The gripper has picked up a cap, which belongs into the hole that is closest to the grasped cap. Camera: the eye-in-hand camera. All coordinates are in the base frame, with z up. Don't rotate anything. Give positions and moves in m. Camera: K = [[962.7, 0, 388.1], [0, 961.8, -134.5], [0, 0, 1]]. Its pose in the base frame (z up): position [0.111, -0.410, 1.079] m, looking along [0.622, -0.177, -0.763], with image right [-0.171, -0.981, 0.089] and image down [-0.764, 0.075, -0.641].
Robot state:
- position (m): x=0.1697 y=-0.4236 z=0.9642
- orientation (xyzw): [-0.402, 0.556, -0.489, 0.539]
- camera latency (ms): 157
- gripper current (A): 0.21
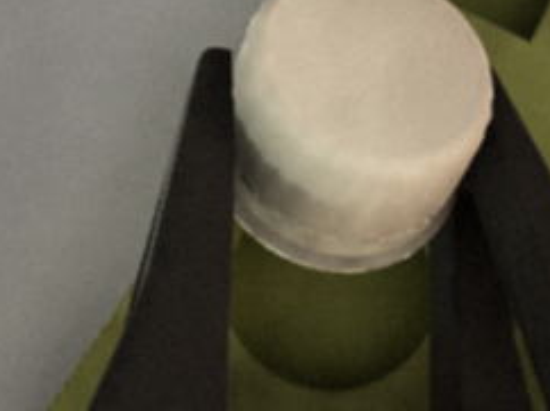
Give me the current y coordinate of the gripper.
-0.4236
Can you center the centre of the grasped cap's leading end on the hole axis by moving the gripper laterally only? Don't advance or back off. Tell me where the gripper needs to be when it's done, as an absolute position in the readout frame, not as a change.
x=0.1648 y=-0.4242 z=0.9642
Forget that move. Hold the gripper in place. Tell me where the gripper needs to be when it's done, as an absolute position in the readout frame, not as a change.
x=0.1697 y=-0.4236 z=0.9642
